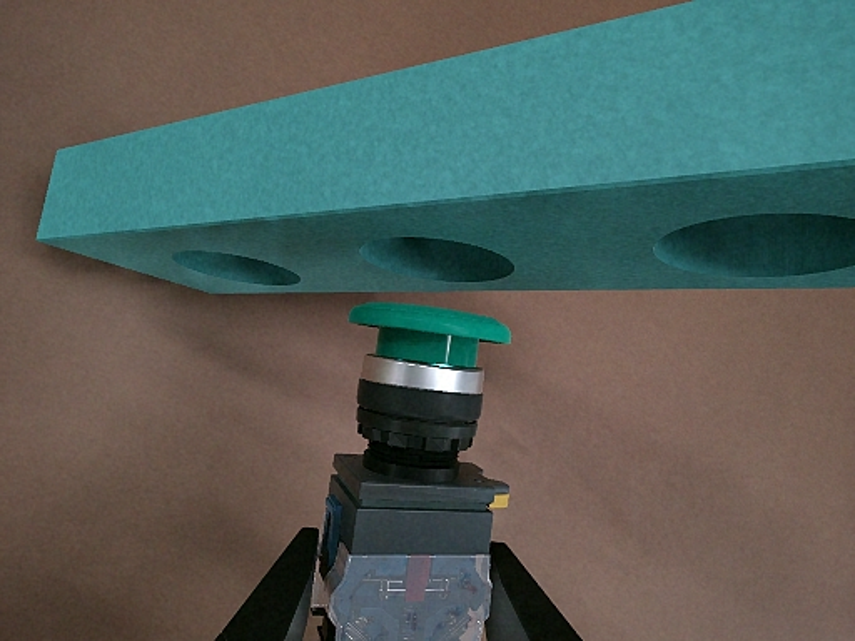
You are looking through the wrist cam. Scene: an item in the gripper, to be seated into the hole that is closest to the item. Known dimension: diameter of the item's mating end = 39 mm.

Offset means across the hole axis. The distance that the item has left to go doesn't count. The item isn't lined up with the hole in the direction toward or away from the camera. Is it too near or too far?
Too near
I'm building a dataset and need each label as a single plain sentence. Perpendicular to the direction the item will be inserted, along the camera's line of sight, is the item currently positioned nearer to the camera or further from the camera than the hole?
It is positioned nearer to the camera.
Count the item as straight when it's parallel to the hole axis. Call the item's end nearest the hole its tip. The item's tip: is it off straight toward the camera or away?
Toward, by 7.0°.
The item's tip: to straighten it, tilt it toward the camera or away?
Away, by 7.0°.
